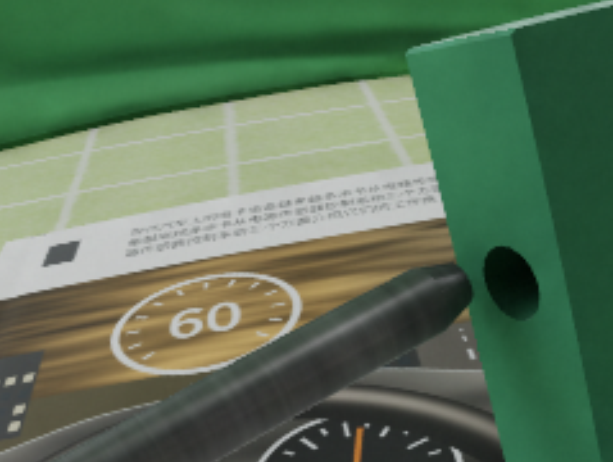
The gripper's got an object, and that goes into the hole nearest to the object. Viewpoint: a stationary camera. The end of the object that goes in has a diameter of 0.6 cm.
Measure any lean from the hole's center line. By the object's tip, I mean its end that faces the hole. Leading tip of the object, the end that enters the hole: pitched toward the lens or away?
Toward the lens
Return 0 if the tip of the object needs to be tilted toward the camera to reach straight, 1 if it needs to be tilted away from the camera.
1
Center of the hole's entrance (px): (510, 283)
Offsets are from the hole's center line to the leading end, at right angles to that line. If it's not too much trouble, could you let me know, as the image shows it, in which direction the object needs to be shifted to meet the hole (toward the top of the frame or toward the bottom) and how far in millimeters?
Toward the bottom of the frame, 1.9 mm
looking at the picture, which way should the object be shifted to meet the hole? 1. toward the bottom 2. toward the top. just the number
1
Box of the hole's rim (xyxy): [483, 245, 539, 320]
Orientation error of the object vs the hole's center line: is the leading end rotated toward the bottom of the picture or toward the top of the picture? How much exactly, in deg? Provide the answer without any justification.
Up, 2°
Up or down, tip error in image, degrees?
Up 2°
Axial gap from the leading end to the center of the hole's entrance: 2.5 mm
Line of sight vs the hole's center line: 52°
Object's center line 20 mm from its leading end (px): (262, 390)
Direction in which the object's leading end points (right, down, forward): [0.76, -0.45, 0.47]
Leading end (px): (457, 283)
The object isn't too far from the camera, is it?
Yes, it is.
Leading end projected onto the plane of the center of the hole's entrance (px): (479, 273)
